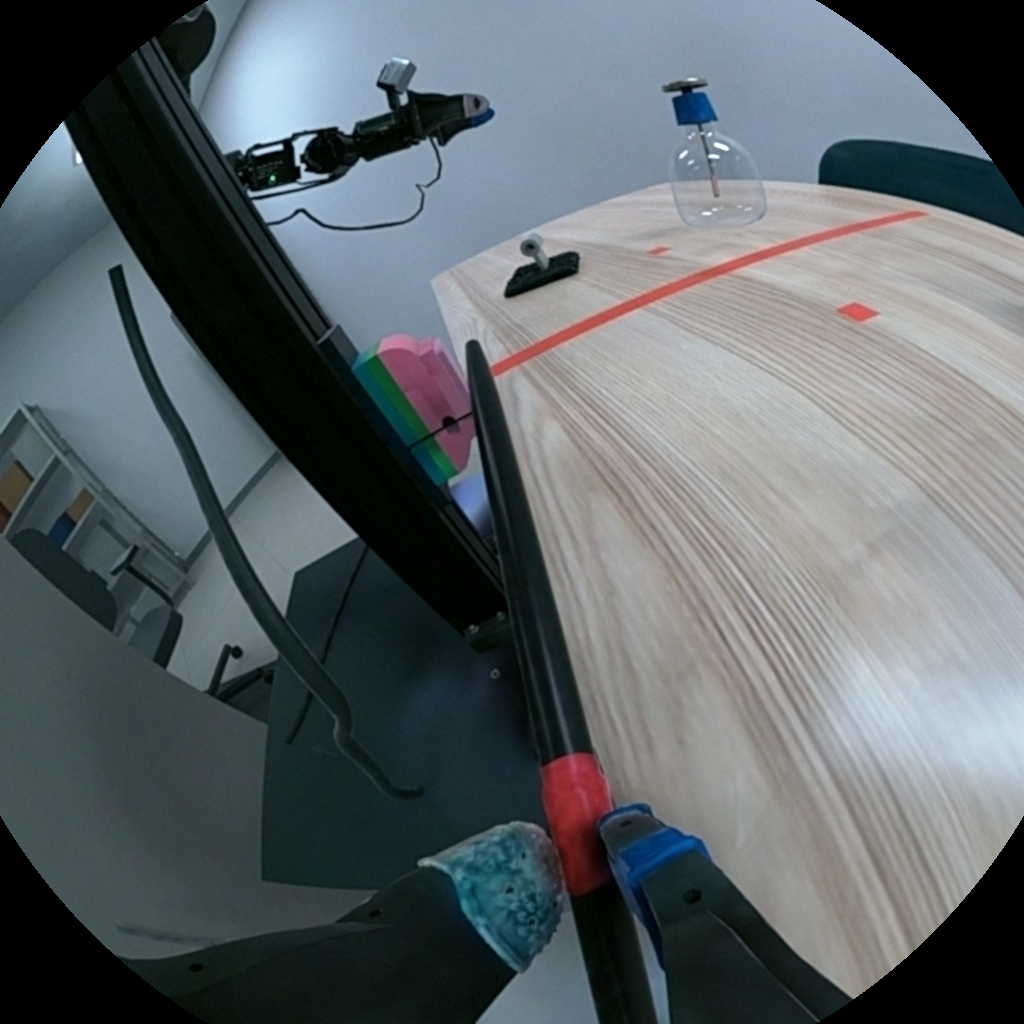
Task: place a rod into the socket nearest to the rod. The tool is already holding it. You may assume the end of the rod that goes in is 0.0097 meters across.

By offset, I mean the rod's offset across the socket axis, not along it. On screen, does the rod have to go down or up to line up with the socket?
Down
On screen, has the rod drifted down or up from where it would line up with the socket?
Up
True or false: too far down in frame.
False
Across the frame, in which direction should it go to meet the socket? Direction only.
left
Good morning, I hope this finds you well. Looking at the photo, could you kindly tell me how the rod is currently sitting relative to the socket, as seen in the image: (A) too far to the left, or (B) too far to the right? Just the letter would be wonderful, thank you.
B
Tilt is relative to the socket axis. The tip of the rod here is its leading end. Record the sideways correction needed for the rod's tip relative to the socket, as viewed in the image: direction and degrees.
Right, 19.6°
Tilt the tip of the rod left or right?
Right
